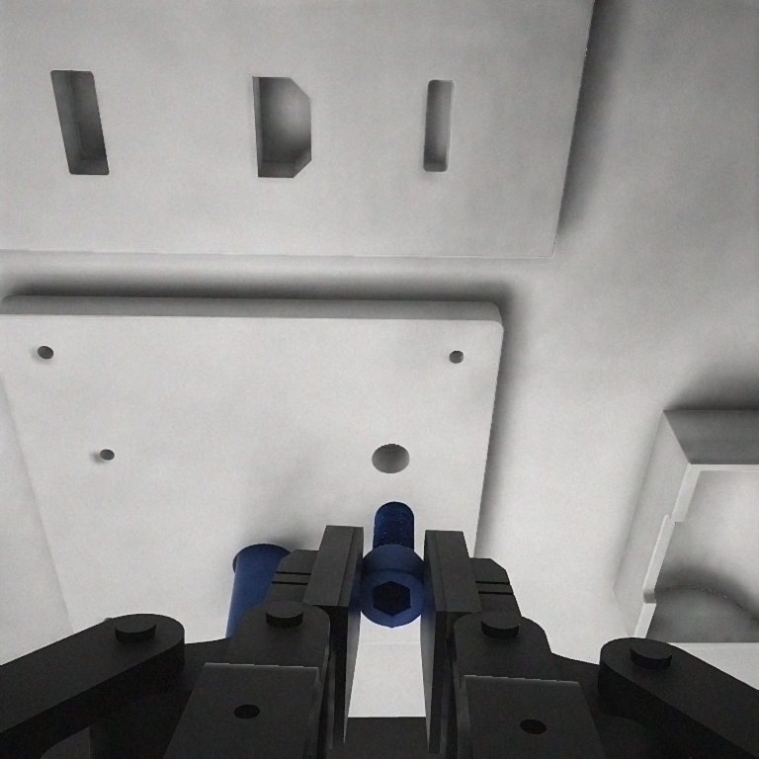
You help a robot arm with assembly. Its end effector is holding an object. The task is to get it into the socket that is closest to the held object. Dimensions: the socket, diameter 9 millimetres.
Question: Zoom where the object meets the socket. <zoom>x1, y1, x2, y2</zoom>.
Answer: <zoom>260, 340, 570, 650</zoom>
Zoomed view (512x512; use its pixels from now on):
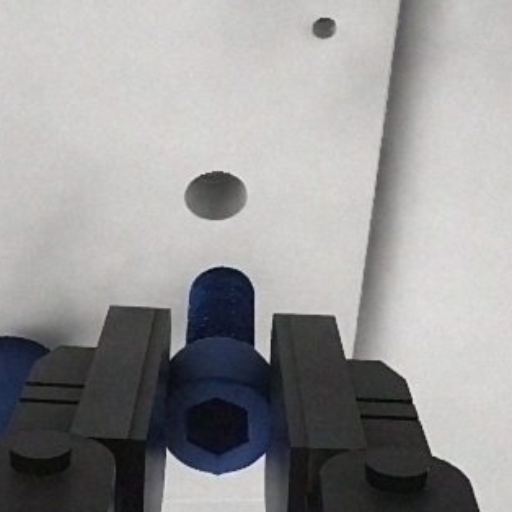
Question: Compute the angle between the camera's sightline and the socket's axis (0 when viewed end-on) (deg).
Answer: 40.6 degrees
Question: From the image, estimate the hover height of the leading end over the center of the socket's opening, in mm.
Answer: 26.7 mm
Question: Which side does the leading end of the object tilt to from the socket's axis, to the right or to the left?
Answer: right
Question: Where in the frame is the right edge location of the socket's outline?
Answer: (247,195)
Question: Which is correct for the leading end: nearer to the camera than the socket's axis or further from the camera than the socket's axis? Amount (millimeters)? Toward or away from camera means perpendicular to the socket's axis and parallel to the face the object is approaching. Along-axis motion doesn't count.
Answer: nearer, 6.8 mm
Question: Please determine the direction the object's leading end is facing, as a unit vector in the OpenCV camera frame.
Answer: [0.04, -0.36, 0.93]
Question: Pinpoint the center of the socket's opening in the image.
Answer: (216,196)
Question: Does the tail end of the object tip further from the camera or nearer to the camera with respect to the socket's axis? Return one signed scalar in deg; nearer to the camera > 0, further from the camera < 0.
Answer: 14.1
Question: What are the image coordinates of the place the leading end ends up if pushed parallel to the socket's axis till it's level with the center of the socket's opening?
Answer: (215,160)
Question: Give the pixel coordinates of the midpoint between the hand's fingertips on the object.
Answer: (217,419)
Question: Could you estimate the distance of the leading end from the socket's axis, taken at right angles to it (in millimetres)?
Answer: 6.8 mm
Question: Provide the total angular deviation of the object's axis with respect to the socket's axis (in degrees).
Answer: 14.3 degrees
